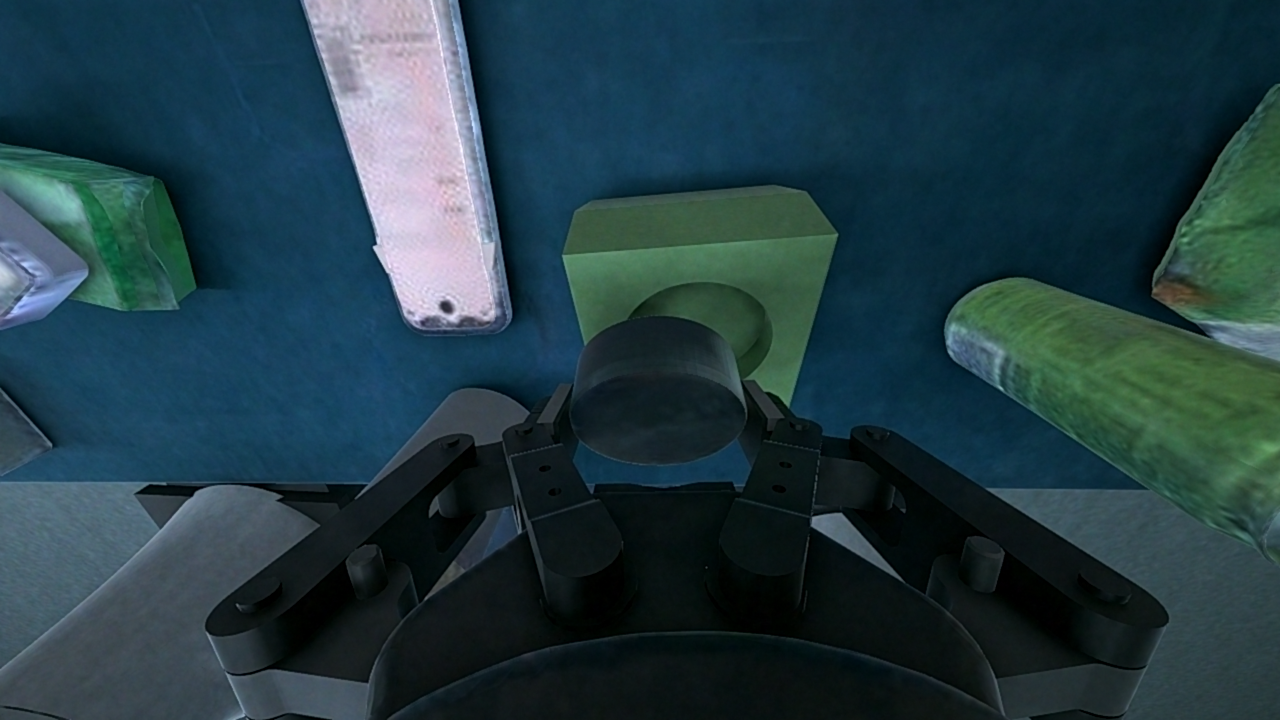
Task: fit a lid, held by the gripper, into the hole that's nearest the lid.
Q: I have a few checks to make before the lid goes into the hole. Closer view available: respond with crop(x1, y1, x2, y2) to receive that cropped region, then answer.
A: crop(390, 120, 830, 560)
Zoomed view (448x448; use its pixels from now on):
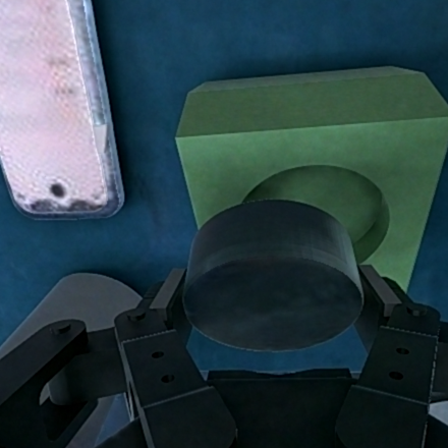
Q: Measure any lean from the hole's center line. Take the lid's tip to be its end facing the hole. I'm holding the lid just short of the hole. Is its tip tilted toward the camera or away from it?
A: Toward the camera.
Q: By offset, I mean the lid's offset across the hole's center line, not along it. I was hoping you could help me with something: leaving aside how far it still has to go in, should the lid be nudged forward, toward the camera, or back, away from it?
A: back
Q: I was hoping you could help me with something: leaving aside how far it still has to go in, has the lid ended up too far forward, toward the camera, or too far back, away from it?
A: forward
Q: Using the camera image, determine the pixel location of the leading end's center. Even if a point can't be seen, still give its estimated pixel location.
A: (271, 257)
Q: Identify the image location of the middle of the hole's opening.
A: (311, 229)
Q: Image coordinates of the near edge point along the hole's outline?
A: (308, 164)
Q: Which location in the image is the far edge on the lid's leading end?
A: (278, 301)
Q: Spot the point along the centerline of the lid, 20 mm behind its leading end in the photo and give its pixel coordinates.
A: (272, 302)
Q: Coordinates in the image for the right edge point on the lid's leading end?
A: (352, 251)
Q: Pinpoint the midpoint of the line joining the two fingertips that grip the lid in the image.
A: (271, 291)
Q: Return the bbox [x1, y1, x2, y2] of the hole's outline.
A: [234, 164, 389, 279]
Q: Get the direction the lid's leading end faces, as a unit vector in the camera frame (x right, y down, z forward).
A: [0.00, -0.75, 0.66]
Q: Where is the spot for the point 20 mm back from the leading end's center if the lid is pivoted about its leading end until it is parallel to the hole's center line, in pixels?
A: (272, 299)
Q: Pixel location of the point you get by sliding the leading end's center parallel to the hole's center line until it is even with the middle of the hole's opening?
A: (269, 217)
